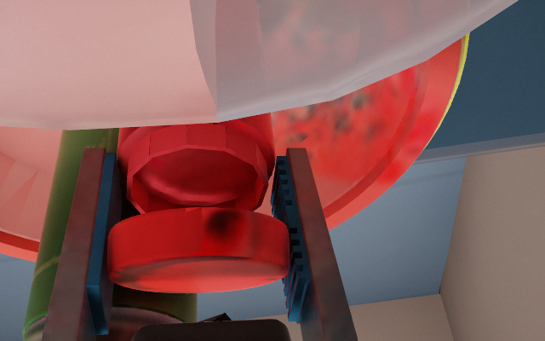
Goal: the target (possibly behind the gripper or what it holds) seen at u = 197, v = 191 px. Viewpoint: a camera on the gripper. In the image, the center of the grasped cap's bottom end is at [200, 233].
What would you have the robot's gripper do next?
Swing the grasped cap's back end 16° nearer to the camera, pivoting on its leading end. Shift the grasped cap 3.7 mm further from the camera. Then slide it straight on.
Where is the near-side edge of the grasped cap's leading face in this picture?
[200, 205]
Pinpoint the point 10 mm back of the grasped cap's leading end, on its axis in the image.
[200, 270]
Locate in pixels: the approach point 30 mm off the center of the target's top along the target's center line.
[198, 284]
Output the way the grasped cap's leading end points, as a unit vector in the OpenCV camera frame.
[-0.05, -0.93, 0.37]
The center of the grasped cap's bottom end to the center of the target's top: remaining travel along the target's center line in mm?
16.9 mm
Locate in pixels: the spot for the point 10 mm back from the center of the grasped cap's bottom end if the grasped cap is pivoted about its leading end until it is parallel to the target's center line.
[200, 266]
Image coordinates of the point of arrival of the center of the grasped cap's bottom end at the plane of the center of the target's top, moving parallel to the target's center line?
[200, 183]
